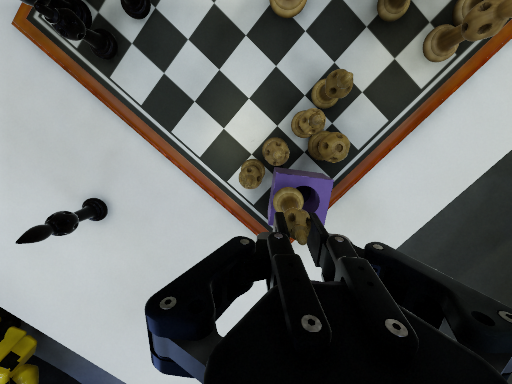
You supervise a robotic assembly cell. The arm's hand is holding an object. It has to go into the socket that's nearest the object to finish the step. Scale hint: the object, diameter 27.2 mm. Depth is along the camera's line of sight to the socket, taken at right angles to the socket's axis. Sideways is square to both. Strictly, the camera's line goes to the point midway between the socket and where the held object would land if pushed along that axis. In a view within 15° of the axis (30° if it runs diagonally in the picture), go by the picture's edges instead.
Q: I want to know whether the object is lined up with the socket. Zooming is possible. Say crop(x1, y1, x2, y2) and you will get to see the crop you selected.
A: crop(230, 170, 330, 270)
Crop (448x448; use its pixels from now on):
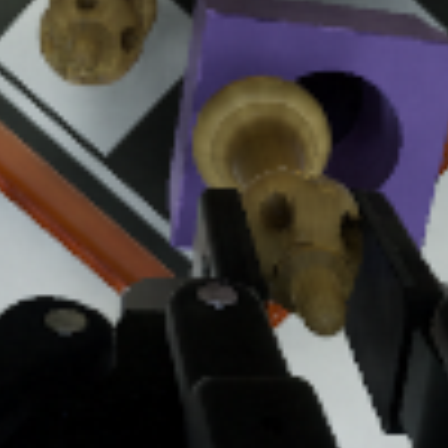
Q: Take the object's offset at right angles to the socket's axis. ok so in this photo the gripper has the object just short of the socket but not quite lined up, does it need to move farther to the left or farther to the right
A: farther to the right
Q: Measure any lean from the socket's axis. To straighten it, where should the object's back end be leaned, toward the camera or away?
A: It should be leaned toward the camera.
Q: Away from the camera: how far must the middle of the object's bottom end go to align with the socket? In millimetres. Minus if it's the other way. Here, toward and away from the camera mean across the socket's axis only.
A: 9.1
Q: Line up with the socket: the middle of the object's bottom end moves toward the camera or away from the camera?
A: Away
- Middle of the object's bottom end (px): (258, 137)
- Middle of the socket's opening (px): (327, 141)
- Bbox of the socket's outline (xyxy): [254, 70, 401, 210]
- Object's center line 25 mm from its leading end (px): (278, 189)
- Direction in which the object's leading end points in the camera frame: [0.00, -0.34, 0.94]
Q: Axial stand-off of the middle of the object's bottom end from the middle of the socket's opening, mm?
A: Can't tell exactly from this far: about 0 to 10 mm. A closer look would help.
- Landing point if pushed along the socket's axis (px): (255, 129)
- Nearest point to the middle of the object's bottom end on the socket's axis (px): (332, 149)
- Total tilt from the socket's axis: 7 degrees
